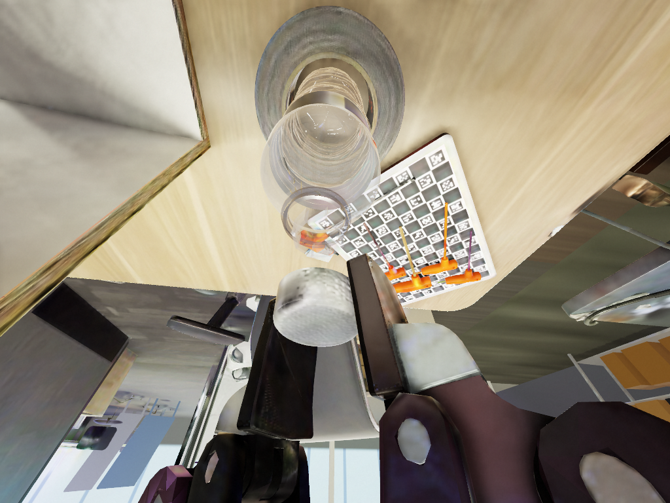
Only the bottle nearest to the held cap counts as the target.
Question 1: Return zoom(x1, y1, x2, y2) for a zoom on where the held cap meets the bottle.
zoom(250, 190, 420, 360)
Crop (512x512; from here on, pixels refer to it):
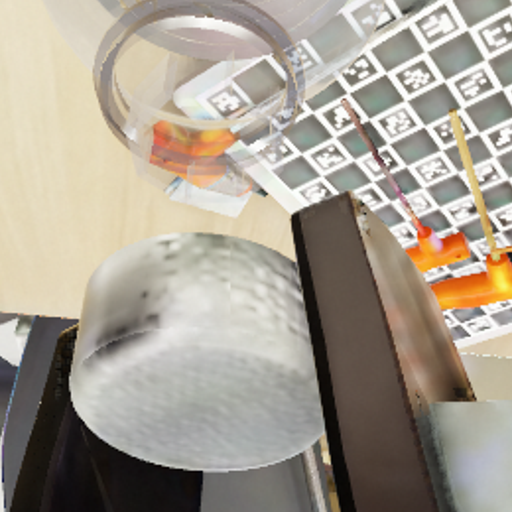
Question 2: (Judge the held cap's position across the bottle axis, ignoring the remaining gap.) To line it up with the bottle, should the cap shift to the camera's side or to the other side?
the camera's side
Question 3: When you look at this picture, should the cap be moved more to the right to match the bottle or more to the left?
left
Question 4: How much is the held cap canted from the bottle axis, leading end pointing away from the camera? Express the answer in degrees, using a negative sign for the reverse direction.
4.2
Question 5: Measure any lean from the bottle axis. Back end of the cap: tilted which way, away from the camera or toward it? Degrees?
Toward the camera, 4.2°
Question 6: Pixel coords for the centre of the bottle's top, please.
[206, 150]
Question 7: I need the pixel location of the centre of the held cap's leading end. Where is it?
[206, 316]
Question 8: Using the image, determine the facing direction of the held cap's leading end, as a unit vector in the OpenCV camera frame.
[0.01, -0.66, 0.75]
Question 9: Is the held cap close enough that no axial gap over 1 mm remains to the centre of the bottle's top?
no
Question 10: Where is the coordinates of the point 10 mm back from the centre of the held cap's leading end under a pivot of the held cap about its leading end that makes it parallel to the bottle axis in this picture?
[200, 403]
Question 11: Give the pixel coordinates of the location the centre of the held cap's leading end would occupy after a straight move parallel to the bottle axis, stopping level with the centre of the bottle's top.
[217, 167]
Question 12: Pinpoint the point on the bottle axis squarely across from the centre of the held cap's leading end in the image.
[192, 300]
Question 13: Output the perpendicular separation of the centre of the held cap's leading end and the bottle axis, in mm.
3
